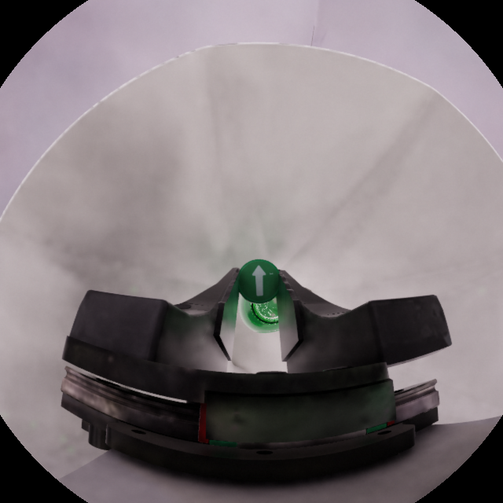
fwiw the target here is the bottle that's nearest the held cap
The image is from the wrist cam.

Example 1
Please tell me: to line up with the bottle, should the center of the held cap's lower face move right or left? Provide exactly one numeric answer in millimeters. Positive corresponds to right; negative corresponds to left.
+9.7
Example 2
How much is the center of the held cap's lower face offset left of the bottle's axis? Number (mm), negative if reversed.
+9.7
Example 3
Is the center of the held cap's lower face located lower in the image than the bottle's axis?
no
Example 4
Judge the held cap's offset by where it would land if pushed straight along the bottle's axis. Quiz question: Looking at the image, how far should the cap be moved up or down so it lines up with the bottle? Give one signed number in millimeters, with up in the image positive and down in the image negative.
-14.5 mm
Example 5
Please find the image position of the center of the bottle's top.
(272, 303)
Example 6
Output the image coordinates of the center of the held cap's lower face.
(258, 283)
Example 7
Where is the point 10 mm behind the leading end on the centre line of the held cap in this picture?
(259, 281)
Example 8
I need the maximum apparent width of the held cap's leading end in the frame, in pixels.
42 px
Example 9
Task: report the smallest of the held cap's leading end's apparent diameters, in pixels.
42 px
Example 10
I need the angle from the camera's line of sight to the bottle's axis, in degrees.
4.6 degrees
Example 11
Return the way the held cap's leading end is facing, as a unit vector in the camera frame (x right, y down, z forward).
[0.01, 0.26, 0.97]
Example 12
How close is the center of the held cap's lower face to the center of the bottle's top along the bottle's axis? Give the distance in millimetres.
Hard to tell from nearly end-on: about 0 to 13 mm. A side view would settle it.
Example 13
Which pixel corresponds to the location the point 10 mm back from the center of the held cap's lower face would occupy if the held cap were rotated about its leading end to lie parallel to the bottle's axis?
(258, 281)
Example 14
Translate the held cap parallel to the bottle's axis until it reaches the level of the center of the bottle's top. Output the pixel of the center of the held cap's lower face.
(258, 283)
